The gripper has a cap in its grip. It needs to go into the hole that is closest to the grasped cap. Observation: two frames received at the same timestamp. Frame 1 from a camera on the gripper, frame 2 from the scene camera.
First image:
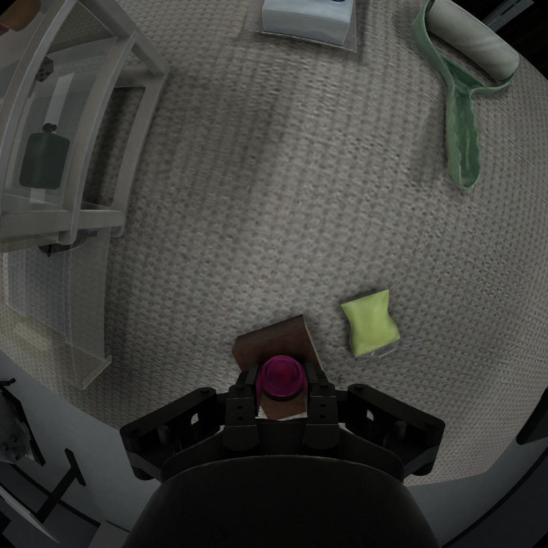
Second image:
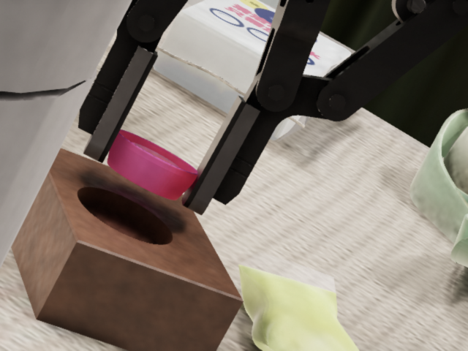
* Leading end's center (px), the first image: [281, 371]
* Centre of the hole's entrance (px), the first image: [281, 385]
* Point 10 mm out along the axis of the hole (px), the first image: [281, 393]
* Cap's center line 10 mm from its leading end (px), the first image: [281, 377]
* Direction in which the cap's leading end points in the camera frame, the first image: [0.03, -0.04, 1.00]
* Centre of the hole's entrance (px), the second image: [125, 215]
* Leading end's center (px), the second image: [141, 181]
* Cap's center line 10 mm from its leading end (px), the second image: [156, 153]
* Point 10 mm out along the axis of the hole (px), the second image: [139, 187]
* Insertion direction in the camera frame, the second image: [-0.46, 0.85, 0.27]
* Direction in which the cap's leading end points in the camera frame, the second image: [-0.48, 0.87, 0.11]
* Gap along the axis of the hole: 6.8 mm
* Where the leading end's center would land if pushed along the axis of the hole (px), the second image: [132, 199]
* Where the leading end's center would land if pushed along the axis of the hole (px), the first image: [282, 366]
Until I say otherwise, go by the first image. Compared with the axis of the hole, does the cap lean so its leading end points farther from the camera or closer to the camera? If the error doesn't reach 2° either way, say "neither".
Farther
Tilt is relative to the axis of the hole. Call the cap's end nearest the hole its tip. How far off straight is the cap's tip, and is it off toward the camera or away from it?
9°, away from the camera
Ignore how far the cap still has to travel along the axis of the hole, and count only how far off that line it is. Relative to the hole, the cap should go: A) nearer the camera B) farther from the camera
B
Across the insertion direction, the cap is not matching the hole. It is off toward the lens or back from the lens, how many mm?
Toward the lens, 17.8 mm.
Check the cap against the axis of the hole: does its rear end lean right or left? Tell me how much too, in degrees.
Right, 1°
